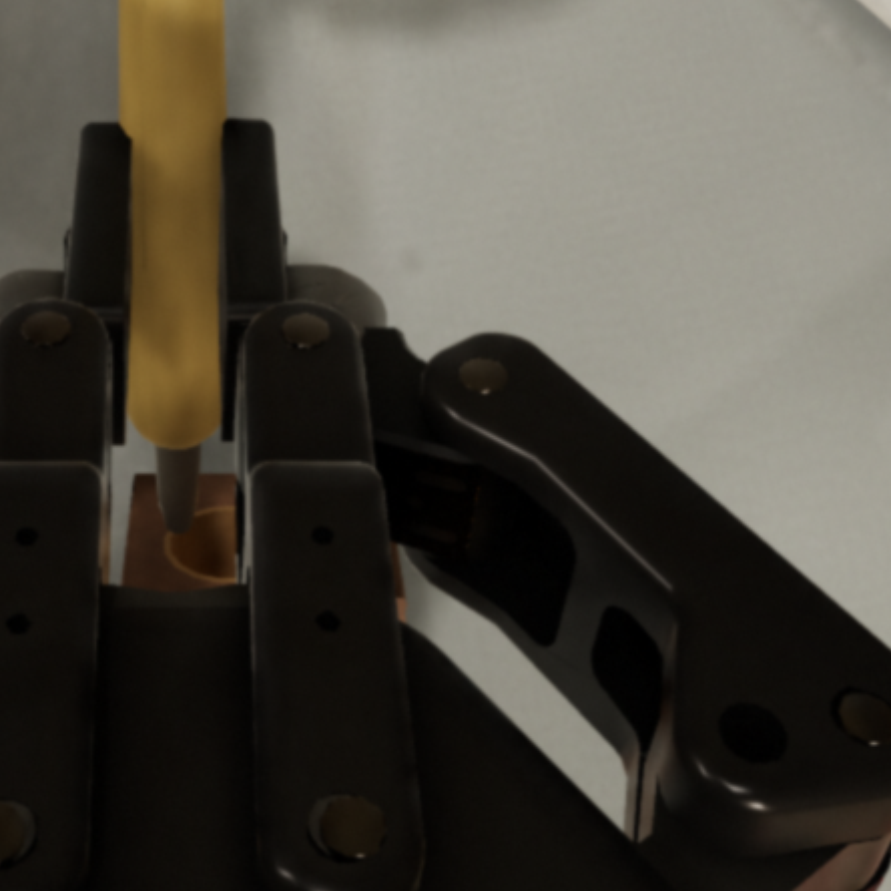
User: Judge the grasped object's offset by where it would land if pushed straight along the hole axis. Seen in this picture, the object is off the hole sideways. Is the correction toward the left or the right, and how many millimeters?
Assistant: Toward the right, 7 mm
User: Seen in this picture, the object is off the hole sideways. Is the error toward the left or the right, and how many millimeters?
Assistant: Toward the left, 7 mm
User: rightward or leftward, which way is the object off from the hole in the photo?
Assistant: leftward
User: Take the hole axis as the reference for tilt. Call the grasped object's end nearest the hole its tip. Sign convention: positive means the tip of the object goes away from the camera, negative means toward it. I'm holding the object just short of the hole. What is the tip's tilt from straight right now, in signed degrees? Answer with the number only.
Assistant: 5
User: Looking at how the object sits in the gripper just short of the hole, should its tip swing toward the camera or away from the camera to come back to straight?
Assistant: Its tip should swing 5° toward the camera.
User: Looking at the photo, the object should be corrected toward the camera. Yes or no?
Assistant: Yes
